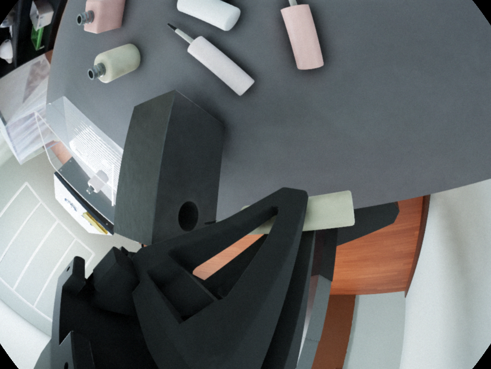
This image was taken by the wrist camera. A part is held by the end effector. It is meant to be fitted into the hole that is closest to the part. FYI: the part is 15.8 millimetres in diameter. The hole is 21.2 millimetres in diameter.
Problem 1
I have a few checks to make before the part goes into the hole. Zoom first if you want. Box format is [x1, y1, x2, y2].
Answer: [120, 150, 300, 330]
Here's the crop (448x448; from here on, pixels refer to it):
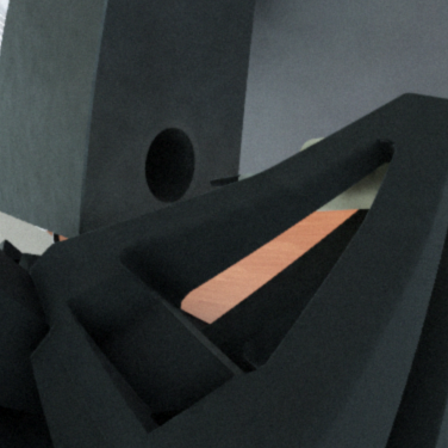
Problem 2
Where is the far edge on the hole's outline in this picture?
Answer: (194, 169)
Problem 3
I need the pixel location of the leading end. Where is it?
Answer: (211, 183)
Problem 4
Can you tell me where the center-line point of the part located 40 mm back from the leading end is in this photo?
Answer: (353, 171)
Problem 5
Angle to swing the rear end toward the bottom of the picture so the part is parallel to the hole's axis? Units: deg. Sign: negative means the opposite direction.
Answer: 9
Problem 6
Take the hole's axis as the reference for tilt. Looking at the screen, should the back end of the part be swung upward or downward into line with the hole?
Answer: downward
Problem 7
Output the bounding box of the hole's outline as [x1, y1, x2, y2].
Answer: [145, 127, 194, 202]
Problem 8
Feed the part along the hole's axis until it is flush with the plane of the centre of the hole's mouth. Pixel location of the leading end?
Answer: (161, 175)
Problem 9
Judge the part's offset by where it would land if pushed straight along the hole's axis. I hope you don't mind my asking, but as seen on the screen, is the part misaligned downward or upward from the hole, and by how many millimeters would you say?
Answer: Downward, 3.1 mm
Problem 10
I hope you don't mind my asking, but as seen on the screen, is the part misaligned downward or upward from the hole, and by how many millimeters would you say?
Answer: Downward, 3.1 mm
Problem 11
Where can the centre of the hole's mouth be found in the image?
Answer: (171, 165)
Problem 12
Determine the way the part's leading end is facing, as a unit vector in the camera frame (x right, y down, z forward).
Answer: [-0.85, 0.17, 0.50]
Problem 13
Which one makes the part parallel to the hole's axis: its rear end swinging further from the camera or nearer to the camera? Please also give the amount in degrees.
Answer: Further, 7°
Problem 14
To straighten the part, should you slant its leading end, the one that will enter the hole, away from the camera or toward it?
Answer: toward
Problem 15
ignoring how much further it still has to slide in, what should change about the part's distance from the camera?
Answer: make it farther
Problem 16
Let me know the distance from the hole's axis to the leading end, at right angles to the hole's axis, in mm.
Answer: 4.8 mm
